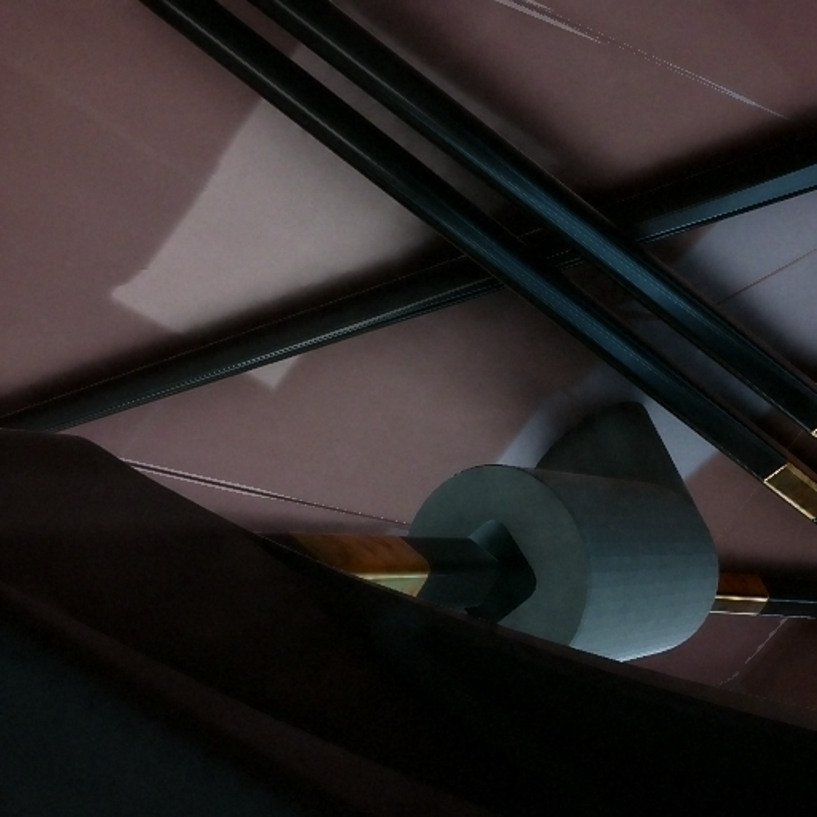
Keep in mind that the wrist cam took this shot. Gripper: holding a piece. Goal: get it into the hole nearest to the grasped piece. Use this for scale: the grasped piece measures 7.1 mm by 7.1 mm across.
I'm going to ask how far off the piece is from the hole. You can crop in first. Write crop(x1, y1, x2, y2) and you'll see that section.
crop(270, 440, 570, 740)
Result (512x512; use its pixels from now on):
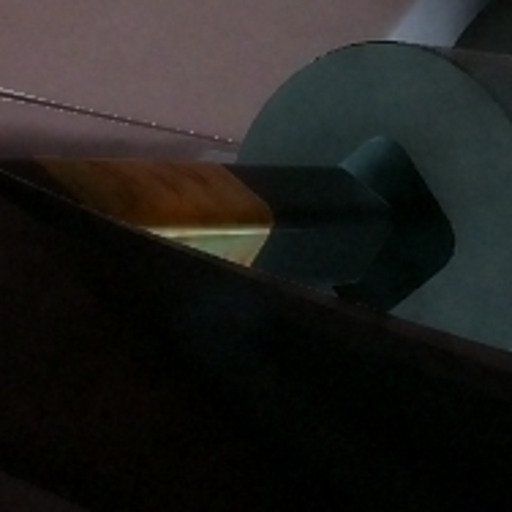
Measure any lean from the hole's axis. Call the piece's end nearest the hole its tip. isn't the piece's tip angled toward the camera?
no
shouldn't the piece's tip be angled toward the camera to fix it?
yes
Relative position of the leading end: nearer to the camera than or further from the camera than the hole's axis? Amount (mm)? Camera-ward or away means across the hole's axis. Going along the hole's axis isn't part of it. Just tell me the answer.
0 mm
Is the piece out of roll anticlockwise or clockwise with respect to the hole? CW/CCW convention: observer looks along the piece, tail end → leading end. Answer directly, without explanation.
Anticlockwise
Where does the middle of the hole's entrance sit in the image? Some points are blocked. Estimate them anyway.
(373,228)
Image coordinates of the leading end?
(346,224)
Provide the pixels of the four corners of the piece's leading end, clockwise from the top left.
(336,158), (405,214), (356,291), (289,234)
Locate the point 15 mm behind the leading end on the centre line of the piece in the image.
(241,227)
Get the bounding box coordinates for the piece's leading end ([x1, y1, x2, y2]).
[289, 158, 405, 291]
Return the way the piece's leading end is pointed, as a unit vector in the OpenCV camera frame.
[0.52, 0.13, 0.84]
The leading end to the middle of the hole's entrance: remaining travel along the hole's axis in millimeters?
3 mm
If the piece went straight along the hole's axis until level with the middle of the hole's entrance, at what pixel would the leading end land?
(370,223)
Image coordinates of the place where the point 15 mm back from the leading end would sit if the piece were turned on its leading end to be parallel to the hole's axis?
(225,230)
